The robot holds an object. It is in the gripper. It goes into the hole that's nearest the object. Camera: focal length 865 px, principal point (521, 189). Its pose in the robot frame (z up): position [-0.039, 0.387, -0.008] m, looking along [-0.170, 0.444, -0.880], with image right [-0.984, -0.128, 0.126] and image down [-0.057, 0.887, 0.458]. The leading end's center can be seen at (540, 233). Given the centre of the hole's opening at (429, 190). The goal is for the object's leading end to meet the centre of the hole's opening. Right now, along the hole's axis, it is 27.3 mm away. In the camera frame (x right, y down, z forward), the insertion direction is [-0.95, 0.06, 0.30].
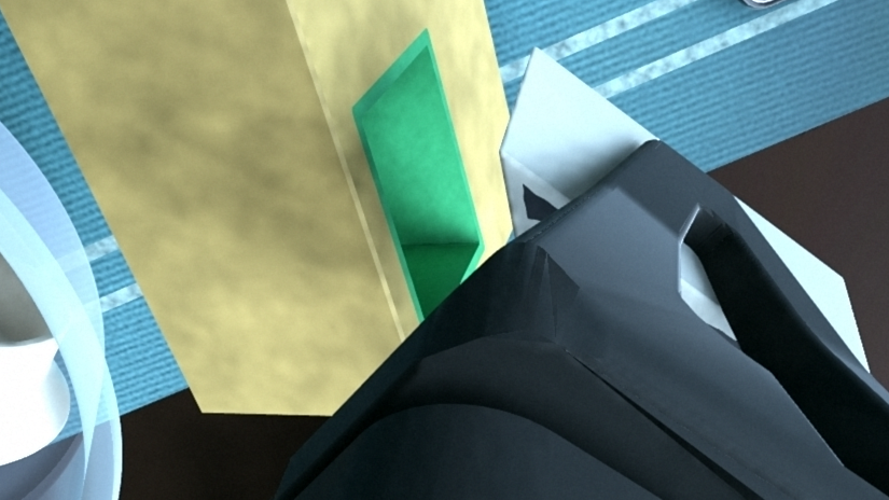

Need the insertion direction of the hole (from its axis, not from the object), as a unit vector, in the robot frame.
[0.88, 0.31, -0.36]
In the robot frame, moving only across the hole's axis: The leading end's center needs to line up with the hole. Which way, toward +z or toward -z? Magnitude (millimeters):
25 mm -z
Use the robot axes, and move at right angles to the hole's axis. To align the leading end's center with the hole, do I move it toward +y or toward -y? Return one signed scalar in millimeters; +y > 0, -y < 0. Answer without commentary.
4
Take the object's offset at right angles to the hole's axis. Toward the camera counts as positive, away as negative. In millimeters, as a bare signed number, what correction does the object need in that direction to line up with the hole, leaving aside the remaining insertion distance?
-27
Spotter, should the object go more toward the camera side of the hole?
No
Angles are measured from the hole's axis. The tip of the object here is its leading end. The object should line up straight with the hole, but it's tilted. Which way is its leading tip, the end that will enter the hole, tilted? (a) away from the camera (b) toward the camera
b
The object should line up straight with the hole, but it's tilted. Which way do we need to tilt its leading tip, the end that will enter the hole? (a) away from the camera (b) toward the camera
a
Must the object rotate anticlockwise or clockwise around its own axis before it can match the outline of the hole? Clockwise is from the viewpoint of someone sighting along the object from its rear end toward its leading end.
clockwise
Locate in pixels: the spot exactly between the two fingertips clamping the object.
(610, 243)
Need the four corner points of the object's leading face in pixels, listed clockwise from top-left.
(532, 45), (569, 287), (548, 427), (497, 151)
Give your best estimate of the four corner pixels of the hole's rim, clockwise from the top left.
(427, 44), (480, 242), (431, 342), (360, 119)
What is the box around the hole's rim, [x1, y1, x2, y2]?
[360, 44, 480, 342]
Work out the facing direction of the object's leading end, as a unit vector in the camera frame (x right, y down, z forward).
[-0.98, 0.05, 0.20]
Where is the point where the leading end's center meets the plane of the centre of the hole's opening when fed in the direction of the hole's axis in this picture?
(353, 241)
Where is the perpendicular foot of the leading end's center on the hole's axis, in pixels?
(585, 180)
